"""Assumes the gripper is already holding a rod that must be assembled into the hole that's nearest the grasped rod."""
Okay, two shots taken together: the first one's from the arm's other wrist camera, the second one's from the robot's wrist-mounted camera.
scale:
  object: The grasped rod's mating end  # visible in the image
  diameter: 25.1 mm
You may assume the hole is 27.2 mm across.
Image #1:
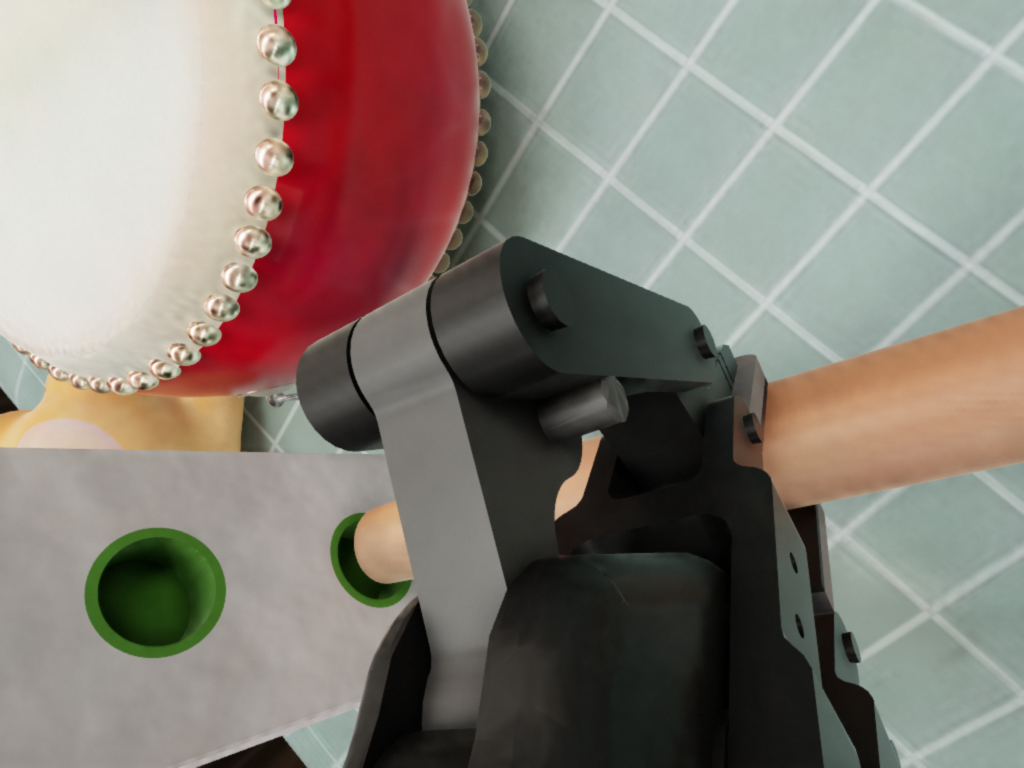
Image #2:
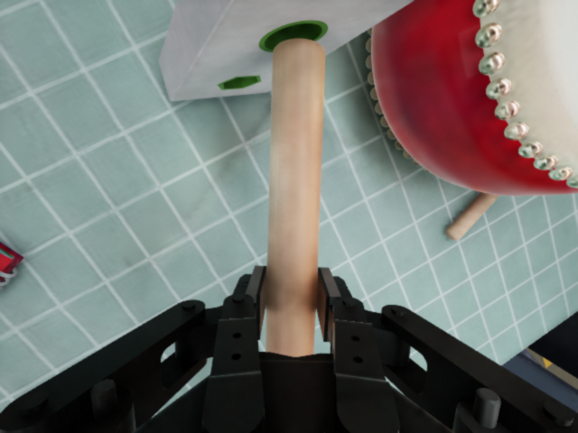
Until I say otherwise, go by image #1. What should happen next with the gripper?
Tilt the rod's back end 14° up in the image, pivoting on its leading end. Move the rod 2.4 mm down in the image and 1.1 mm towards the camera. Then push it straight in.
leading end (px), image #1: [379, 545]
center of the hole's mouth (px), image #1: [373, 558]
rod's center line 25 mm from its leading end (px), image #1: [435, 531]
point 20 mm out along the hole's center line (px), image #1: [411, 533]
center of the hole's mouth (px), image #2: [293, 38]
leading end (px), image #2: [299, 47]
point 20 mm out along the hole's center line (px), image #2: [301, 84]
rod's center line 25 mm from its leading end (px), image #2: [297, 103]
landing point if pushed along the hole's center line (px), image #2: [297, 38]
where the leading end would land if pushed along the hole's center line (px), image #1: [371, 550]

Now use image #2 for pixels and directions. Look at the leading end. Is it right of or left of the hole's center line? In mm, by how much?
2.0 mm right

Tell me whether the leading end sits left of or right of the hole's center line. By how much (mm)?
2.0 mm right
